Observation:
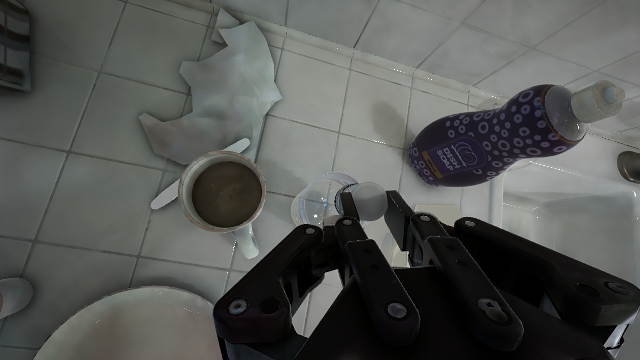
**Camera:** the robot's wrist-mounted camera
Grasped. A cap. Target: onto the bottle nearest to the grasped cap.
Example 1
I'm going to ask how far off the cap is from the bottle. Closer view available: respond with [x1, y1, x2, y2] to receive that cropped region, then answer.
[310, 150, 410, 250]
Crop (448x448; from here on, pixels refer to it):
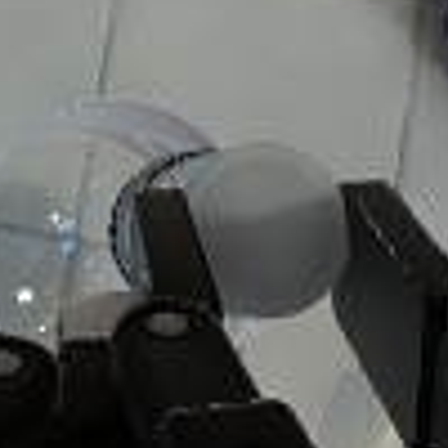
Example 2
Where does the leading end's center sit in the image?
(246, 233)
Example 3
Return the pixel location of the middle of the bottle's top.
(216, 226)
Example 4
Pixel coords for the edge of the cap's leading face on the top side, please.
(227, 150)
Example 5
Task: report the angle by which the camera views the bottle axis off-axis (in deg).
21
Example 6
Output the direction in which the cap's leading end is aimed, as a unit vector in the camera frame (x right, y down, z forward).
[-0.03, 0.13, 0.99]
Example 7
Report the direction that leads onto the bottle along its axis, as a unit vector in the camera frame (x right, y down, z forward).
[-0.21, 0.15, 0.97]
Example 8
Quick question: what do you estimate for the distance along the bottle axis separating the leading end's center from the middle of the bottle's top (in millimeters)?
11.6
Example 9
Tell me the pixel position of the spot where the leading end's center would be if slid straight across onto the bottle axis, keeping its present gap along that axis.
(243, 220)
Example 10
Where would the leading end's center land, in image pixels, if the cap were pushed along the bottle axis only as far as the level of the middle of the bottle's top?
(219, 239)
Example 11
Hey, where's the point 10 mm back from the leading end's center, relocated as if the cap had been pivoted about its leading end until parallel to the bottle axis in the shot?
(272, 228)
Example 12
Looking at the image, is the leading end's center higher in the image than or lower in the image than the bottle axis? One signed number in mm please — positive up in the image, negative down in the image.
-2.1
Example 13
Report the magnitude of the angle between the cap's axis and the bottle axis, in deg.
11
